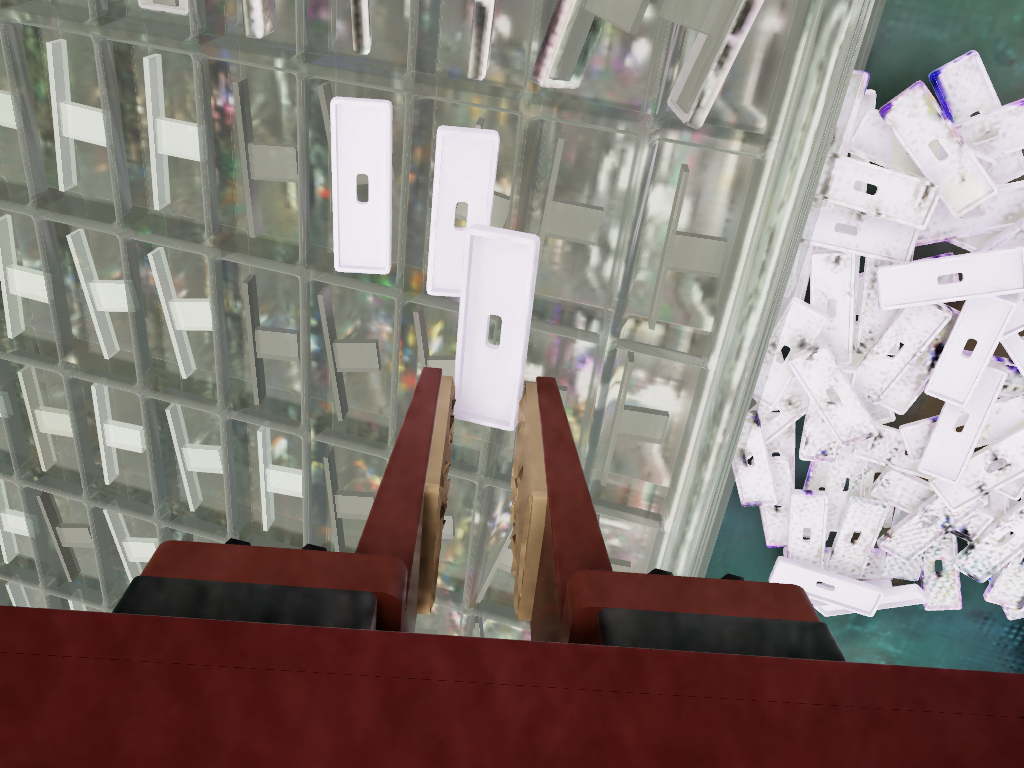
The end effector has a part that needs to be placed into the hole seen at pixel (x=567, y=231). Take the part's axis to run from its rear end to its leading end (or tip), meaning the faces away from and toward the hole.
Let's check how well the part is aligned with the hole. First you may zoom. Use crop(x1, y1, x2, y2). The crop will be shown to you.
crop(300, 0, 810, 510)
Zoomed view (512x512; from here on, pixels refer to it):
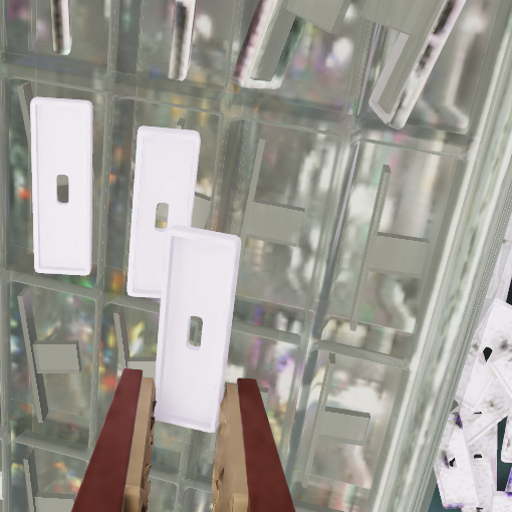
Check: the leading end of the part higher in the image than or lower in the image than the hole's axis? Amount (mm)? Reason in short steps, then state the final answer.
Leading end at (197, 329), hole at (268, 232)
Gap along the axis ≈ 30.9 mm
Pushed straight in, it lands at (238, 266)
Its miss has a component of 36.2 px down in the image
Scale that way ≈ 4.77 px/mm
Offset = 36.2 / 4.77 = 7.6 mm
Answer: 7.6 mm lower
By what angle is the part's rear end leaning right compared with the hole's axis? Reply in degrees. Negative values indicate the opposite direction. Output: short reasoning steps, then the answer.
Leading end at (197, 329)
10 mm back along its center line: (179, 353)
If it were straight, that would be at (180, 355)
The difference has a component of 0.3 px left
At about 5.97 px/mm, that's 0.3 / 5.97 = 0.1 mm
Its rear end leans asin(0.1 / 10) = 1° that way, so its leading end points right
Answer: -1
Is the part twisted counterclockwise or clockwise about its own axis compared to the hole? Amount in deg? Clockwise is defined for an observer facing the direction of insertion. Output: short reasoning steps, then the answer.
Across its leading end, its midline runs from (163, 322) to (230, 336)
Matched to the hole, that would run from (163, 322) to (230, 337)
So it's rolled about 1° counterclockwise
Answer: 1° counterclockwise
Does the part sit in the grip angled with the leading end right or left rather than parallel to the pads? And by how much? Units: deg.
16° right
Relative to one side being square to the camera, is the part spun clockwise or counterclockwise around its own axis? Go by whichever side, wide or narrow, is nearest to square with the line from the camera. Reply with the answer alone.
counterclockwise
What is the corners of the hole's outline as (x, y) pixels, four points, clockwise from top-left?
(229, 117), (341, 137), (303, 336), (205, 314)
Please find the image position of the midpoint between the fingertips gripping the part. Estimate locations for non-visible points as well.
(184, 434)
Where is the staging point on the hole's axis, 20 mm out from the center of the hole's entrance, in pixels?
(245, 268)
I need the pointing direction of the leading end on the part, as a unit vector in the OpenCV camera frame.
[0.26, -0.44, 0.86]
